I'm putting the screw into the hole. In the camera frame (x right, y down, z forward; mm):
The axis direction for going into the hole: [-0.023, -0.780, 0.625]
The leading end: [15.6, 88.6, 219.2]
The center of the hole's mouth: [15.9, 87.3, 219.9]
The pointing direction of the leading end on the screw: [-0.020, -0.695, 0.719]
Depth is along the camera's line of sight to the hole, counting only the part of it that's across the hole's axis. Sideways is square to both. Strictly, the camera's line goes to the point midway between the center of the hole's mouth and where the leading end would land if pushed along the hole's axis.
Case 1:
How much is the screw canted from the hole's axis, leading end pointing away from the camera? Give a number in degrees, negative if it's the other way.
7
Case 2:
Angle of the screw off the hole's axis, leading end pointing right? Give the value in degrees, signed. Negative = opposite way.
0
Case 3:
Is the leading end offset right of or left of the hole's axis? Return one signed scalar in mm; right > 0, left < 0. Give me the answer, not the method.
-0.3
